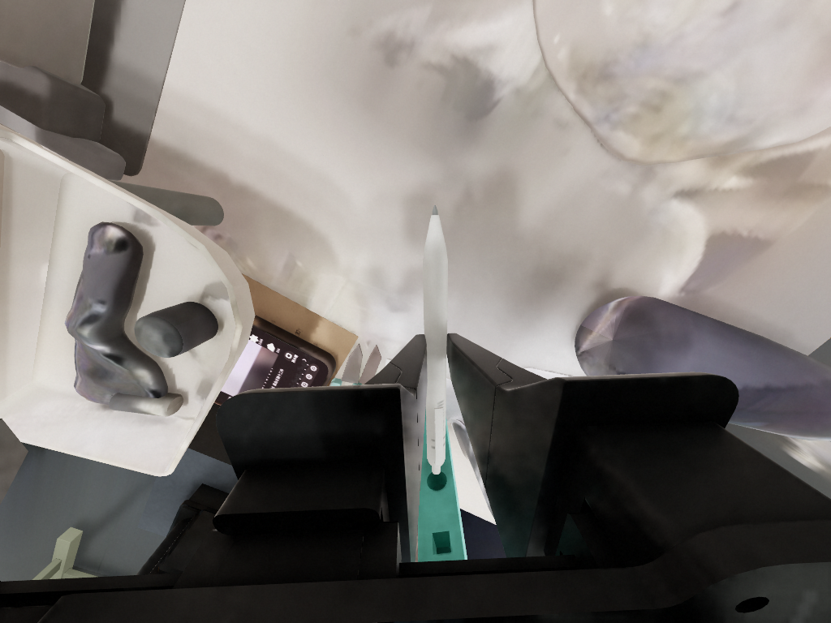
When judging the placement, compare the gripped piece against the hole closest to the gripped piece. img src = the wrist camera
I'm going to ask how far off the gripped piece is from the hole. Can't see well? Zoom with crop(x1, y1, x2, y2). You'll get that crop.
crop(360, 410, 470, 520)
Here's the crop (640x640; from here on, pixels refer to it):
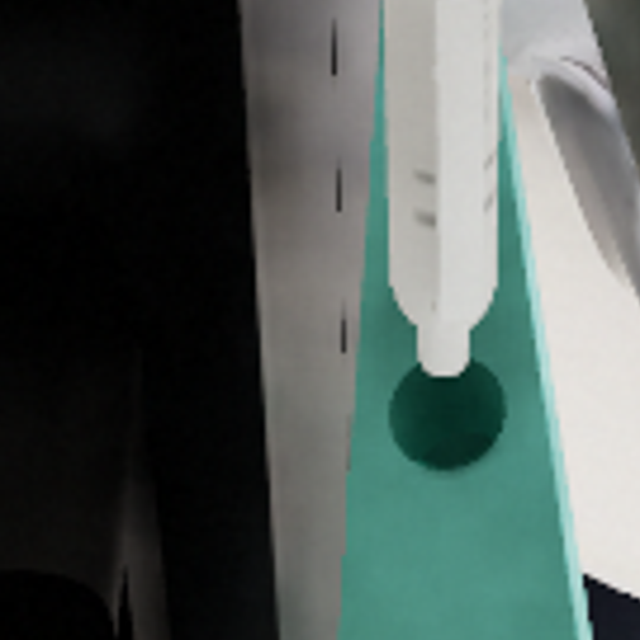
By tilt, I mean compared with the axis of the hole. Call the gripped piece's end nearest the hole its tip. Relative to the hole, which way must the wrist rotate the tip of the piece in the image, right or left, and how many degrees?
Right, 10 degrees
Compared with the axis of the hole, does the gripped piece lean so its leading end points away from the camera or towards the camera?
Away
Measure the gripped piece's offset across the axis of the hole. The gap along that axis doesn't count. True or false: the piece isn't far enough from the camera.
False
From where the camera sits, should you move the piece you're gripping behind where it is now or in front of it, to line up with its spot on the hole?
In front
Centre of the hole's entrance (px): (447, 410)
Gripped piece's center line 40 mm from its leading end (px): (441, 36)
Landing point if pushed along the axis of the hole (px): (451, 392)
